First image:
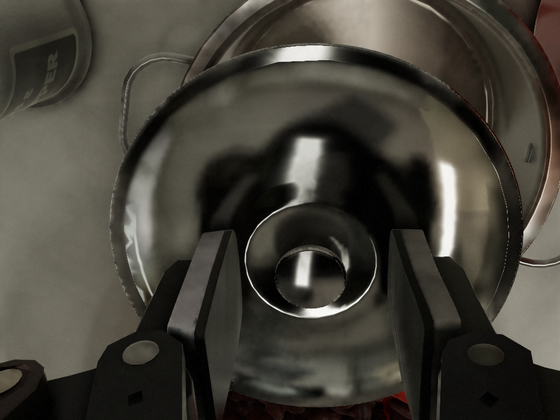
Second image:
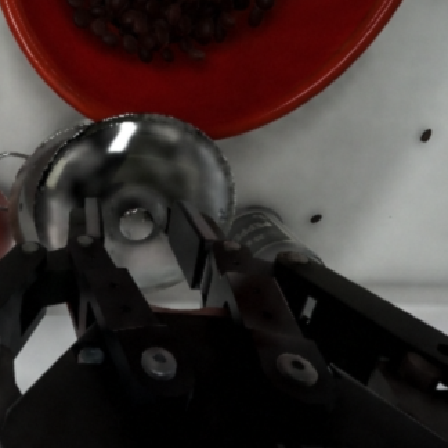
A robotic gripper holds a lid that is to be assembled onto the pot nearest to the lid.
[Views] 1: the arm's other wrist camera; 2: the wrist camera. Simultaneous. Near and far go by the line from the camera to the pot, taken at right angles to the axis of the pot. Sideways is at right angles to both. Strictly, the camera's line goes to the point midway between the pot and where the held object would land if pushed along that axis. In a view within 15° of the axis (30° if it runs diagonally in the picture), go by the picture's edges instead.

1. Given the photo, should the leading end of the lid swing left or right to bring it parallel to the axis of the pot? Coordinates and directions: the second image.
left

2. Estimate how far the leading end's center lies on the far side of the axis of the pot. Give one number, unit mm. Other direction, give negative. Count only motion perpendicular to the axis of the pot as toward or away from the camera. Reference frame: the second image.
-6.0
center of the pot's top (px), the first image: (360, 170)
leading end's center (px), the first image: (311, 251)
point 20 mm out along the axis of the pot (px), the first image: (363, 204)
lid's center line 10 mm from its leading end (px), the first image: (310, 275)
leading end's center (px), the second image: (132, 213)
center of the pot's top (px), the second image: (100, 214)
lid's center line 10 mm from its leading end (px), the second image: (136, 223)
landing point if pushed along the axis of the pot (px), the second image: (125, 195)
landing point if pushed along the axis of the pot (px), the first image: (314, 210)

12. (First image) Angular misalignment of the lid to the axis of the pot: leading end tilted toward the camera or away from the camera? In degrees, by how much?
away, 0.5 degrees
